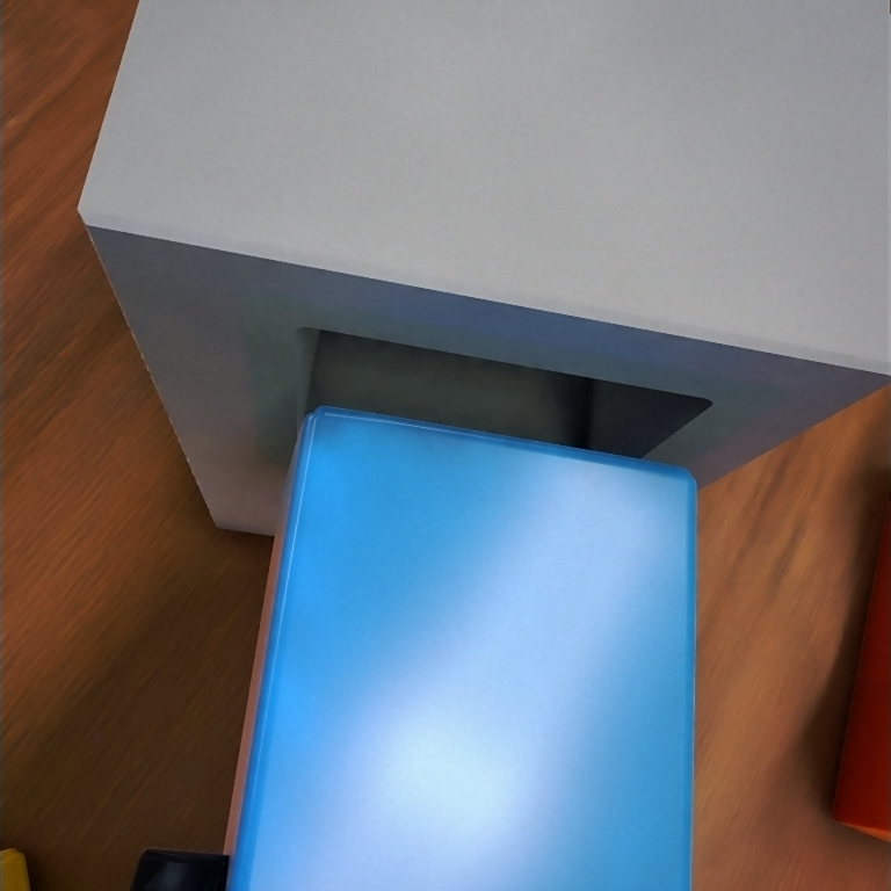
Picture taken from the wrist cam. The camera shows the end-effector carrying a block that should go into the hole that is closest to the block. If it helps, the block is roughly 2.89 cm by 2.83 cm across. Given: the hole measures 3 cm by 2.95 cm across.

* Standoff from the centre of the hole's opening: 3.9 mm
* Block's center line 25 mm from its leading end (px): (429, 798)
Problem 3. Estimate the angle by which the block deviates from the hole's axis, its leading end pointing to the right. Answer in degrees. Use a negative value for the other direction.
-1
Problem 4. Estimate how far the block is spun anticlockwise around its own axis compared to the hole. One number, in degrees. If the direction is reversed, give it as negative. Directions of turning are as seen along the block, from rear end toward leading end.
-5
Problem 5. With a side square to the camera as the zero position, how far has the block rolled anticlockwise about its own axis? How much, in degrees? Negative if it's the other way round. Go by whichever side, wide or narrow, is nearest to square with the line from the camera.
-13
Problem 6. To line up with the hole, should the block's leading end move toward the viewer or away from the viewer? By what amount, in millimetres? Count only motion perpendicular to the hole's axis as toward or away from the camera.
Toward, 0.5 mm
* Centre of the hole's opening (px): (471, 432)
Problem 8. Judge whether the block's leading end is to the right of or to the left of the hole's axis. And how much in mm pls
Left, 0.4 mm
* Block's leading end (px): (461, 477)
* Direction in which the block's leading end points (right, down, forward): [0.10, -0.96, 0.28]
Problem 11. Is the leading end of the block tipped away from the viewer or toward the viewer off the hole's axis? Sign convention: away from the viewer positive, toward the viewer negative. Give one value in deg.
-3
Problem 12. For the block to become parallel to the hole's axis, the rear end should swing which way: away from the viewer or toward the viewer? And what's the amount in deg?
Toward, 3 deg
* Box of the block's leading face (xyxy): [281, 396, 705, 528]
